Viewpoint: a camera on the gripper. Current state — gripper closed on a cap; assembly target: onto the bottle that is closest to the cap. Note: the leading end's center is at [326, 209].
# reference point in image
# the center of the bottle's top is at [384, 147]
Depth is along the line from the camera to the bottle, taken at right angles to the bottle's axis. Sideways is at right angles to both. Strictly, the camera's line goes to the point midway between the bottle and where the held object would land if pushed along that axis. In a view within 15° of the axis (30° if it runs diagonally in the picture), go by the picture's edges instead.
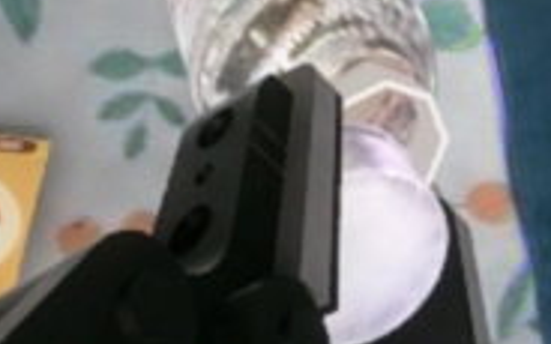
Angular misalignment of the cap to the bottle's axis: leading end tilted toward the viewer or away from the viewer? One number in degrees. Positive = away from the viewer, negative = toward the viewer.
-6

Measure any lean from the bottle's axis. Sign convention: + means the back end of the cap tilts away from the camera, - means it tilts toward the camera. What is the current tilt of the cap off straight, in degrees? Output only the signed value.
+6
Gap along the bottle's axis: 12.3 mm
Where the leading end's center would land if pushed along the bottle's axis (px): [308, 174]
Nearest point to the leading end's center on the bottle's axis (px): [410, 178]
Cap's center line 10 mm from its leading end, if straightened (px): [345, 243]
